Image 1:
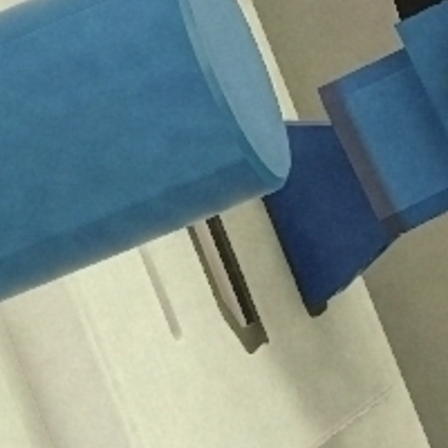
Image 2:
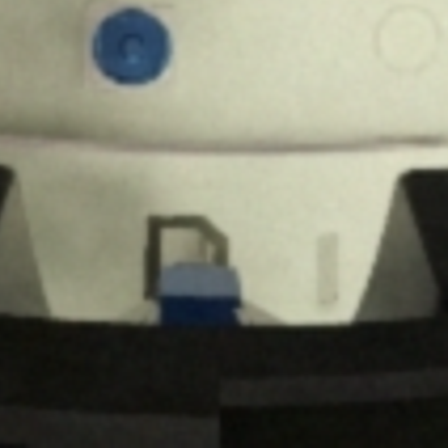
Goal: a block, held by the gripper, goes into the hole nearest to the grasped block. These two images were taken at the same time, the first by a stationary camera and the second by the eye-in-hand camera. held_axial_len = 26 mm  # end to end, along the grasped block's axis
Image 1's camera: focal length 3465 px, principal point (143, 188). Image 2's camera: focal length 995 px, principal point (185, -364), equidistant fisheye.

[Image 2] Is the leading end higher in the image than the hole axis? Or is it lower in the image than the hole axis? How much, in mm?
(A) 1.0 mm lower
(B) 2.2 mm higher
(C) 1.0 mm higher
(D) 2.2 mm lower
D

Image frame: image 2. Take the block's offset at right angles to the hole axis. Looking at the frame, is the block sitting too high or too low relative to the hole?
Too low

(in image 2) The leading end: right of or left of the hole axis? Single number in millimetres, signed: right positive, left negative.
0.4

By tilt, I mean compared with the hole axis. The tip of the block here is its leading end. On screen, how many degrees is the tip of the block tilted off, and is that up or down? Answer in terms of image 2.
4°, up

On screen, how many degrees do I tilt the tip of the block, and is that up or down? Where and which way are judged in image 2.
4°, down

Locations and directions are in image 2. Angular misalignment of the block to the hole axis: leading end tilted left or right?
Right

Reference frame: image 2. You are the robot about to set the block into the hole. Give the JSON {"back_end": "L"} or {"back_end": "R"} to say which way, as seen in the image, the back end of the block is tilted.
{"back_end": "L"}
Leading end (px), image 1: (355, 163)
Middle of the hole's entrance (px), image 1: (212, 243)
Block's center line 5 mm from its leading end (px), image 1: (399, 142)
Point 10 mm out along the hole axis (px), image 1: (300, 208)
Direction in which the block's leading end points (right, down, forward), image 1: [-0.88, 0.44, 0.16]
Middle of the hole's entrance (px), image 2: (186, 273)
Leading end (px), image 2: (196, 305)
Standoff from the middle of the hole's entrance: 17.1 mm
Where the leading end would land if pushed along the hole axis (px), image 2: (188, 284)
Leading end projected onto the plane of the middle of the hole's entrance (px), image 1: (203, 224)
